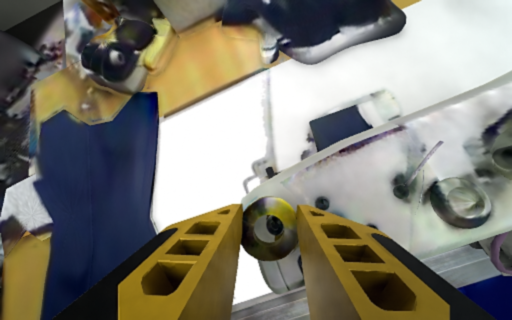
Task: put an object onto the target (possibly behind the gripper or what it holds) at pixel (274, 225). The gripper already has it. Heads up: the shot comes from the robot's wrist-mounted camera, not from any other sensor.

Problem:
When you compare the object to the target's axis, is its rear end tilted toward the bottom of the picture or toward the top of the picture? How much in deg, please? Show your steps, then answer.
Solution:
Leading end at (268, 226)
10 mm back along its center line: (268, 234)
If it were straight, that would be at (266, 230)
The difference has a component of 4.0 px toward the bottom of the picture
At about 2.0 px/mm, that's 4.0 / 2.0 = 2.0 mm
Its rear end leans asin(2.0 / 10) = 12° that way, so its leading end points toward the top of the picture
Answer: 12° down

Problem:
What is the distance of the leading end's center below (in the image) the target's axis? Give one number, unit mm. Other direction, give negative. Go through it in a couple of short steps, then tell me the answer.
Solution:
Leading end at (268, 226), target at (274, 225)
Gap along the axis ≈ 4.7 mm
Pushed straight on, it lands at (269, 225)
Its miss has a component of 0.4 px toward the top of the picture
Scale that way ≈ 1.71 px/mm
Offset = 0.4 / 1.71 = 0.2 mm
Answer: -0.2

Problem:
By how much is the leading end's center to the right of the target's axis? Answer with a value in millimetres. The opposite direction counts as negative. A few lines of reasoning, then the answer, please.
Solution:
Leading end at (268, 226), target at (274, 225)
Gap along the axis ≈ 4.7 mm
Pushed straight on, it lands at (269, 225)
Its miss has a component of 5.9 px left
Scale that way ≈ 1.61 px/mm
Offset = 5.9 / 1.61 = 3.7 mm
Answer: -3.7

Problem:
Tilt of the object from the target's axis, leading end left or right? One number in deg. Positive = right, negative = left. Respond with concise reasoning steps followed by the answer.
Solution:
Leading end at (268, 226)
10 mm back along its center line: (268, 234)
If it were straight, that would be at (266, 230)
The difference has a component of 1.4 px right
At about 1.86 px/mm, that's 1.4 / 1.86 = 0.8 mm
Its rear end leans asin(0.8 / 10) = 5° that way, so its leading end points left
Answer: -5

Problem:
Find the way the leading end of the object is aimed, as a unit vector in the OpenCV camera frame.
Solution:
[0.09, 0.01, 1.00]

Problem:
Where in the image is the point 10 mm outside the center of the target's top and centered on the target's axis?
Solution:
(273, 229)
